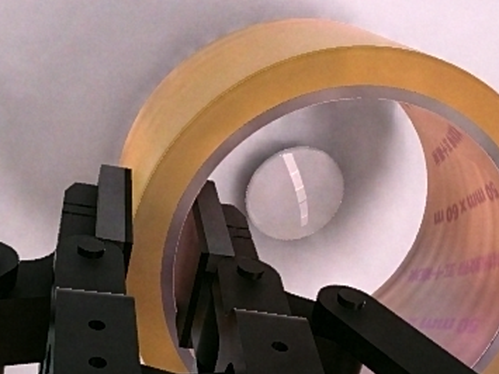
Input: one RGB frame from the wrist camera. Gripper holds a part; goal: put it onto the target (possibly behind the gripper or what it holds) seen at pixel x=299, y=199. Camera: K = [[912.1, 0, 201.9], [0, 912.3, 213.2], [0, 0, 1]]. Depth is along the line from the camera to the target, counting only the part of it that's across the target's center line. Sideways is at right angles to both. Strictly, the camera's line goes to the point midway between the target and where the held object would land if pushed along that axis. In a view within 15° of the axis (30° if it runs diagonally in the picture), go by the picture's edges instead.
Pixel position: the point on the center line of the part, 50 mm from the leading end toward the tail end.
[342, 264]

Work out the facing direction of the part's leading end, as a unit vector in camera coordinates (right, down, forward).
[-0.12, -0.30, 0.95]

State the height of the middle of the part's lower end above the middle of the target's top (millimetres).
11.3 mm

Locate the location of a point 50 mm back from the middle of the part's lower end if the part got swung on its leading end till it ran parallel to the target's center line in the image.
[366, 298]

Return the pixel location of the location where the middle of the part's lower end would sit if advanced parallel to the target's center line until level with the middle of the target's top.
[279, 179]

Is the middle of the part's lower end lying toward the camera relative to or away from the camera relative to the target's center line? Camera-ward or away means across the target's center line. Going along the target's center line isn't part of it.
Toward

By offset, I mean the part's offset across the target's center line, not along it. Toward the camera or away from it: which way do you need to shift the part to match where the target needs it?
Away

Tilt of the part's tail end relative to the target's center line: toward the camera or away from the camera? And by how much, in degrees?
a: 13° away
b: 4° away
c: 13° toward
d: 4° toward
c

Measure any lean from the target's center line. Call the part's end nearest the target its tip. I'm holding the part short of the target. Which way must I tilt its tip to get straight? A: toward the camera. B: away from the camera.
A
